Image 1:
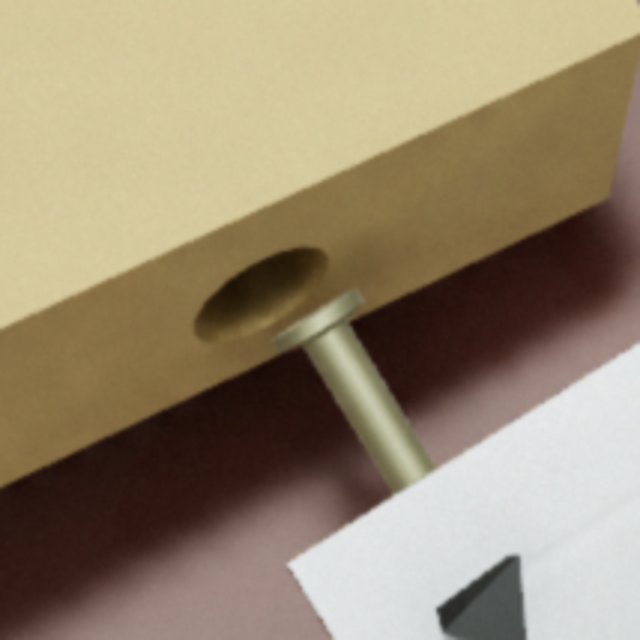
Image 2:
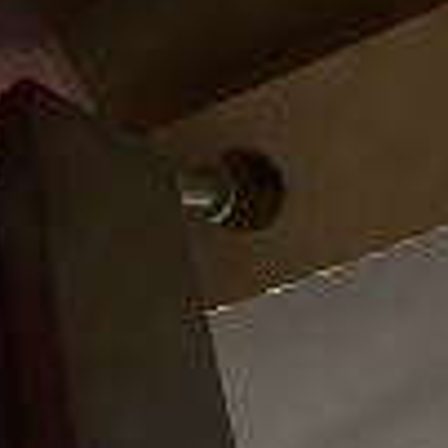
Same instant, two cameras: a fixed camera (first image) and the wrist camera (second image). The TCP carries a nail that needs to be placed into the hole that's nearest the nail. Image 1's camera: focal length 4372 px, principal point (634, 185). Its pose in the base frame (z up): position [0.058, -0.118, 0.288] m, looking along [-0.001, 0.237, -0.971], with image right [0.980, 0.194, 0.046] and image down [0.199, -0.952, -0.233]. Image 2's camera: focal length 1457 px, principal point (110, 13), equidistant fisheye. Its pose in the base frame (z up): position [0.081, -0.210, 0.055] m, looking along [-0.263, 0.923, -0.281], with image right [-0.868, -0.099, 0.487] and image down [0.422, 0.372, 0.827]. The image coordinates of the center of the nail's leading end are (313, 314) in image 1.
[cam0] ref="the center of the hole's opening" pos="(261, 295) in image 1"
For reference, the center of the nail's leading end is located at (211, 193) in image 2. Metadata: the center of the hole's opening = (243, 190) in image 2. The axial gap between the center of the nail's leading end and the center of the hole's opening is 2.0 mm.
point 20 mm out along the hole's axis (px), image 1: (430, 568)
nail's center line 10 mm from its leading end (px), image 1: (401, 458)
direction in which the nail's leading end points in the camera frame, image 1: [-0.52, -0.85, -0.05]
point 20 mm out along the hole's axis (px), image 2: (172, 253)
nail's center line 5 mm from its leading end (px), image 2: (182, 189)
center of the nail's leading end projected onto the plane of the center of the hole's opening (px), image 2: (217, 187)
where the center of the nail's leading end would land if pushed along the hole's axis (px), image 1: (296, 288)

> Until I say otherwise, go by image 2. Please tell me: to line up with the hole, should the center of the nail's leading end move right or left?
right

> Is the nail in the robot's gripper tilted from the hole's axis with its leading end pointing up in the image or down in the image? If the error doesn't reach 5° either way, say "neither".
down

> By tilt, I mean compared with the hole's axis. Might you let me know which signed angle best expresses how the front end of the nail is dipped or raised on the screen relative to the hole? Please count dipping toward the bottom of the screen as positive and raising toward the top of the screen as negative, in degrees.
+18°

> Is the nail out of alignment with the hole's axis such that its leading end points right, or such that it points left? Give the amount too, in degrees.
right, 17°

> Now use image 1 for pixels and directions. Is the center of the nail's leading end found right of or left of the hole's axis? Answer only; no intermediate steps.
right

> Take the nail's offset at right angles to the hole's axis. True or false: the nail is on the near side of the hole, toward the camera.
False

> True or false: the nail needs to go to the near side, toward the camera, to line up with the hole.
True
